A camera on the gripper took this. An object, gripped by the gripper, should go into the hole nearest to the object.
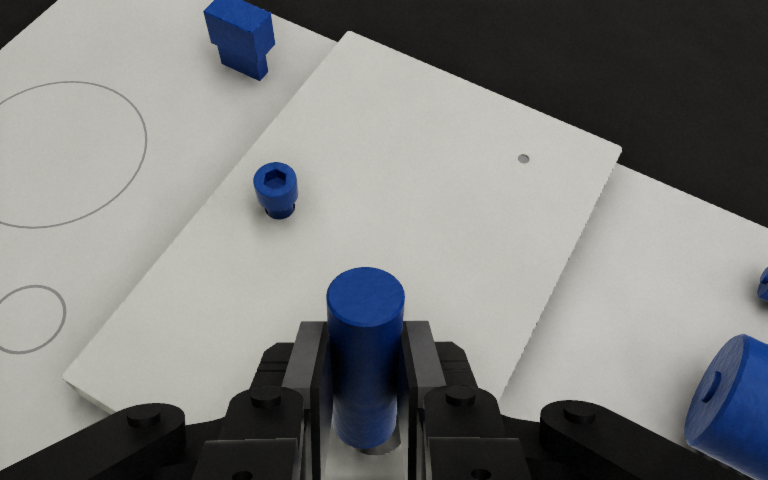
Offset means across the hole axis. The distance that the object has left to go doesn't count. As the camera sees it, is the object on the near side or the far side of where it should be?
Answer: the near side
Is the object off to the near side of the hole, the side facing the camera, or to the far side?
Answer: near
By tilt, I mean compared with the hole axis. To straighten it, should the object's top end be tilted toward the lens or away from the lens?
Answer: Toward the lens, 15 degrees.
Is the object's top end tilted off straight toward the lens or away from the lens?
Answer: Away from the lens, 15 degrees.
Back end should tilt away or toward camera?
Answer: toward
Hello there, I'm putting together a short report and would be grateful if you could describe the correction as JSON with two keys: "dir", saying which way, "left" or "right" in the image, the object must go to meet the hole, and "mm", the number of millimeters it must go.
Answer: {"dir": "right", "mm": 2.8}
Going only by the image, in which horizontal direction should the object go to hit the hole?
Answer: Rightward
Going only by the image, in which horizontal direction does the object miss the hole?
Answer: Leftward
